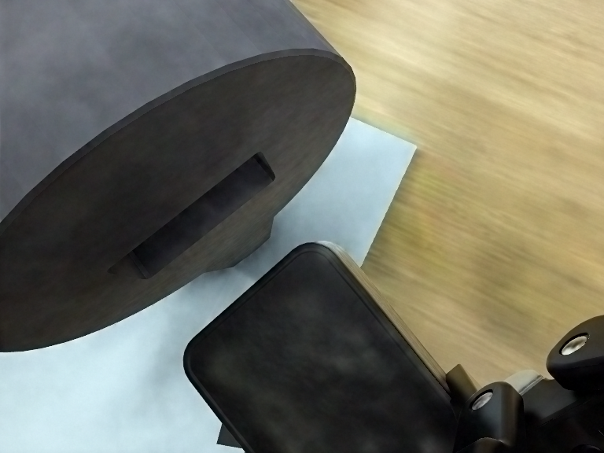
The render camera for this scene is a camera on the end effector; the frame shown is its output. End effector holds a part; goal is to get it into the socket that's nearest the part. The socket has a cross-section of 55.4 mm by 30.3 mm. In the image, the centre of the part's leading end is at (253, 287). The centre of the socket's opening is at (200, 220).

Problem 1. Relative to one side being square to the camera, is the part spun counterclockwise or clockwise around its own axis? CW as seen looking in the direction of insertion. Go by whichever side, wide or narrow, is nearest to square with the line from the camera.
Counterclockwise
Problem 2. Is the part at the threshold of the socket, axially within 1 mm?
No
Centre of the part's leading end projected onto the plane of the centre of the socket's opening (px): (200, 218)
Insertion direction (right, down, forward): [-0.63, -0.76, 0.17]
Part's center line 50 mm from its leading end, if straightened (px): (364, 431)
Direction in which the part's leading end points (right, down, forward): [-0.64, -0.75, 0.16]
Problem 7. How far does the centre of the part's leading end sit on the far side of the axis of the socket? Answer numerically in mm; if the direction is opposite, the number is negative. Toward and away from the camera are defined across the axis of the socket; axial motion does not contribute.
-2
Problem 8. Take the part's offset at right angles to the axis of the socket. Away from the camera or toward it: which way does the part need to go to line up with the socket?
away
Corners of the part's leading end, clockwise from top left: (176, 346), (302, 234), (318, 237), (216, 327)
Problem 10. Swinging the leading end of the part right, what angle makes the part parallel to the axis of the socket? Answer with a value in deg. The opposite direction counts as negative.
1
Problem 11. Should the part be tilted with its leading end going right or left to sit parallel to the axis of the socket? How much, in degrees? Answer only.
Right, 1 degree
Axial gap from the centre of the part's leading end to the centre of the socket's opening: 27 mm
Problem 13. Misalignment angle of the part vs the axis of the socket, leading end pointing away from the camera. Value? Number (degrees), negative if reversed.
0
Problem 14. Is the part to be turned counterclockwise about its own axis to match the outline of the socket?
No
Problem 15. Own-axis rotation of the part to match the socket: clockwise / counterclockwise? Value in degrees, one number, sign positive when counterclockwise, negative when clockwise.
-10
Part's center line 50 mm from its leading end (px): (367, 427)
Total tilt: 1 degree
